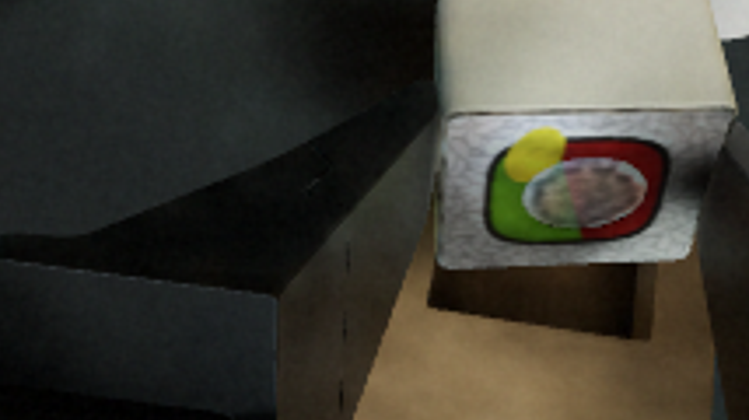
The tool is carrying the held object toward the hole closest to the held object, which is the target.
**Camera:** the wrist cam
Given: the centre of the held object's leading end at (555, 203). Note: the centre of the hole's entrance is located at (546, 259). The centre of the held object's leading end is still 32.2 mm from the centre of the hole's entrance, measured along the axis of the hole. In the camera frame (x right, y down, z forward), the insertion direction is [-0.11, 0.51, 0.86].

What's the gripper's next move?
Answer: Swing the held object's rear end 6 degrees to the right and 12 degrees toward the viewer, pivoting on its leading end. Roll it 11 degrees clockwise, as seen from its rear end. Move the held object 1.7 mm to the right and 2.6 mm away from the viewer. Then guide it straight in.
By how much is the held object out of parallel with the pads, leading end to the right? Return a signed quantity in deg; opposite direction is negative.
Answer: +1
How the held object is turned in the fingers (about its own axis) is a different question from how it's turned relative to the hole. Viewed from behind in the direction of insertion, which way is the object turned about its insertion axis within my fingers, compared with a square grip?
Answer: Anticlockwise
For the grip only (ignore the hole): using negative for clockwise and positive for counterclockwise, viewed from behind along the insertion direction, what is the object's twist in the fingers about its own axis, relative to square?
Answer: 10°
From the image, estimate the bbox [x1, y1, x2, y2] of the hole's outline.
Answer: [425, 180, 660, 343]
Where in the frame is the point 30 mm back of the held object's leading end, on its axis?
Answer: (575, 77)
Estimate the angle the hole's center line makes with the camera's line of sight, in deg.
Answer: 19 degrees
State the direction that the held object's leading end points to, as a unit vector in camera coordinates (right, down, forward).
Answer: [-0.07, 0.69, 0.72]
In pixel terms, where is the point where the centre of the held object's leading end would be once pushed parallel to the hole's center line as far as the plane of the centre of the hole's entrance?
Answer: (532, 269)
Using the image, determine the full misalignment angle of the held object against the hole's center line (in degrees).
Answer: 13 degrees
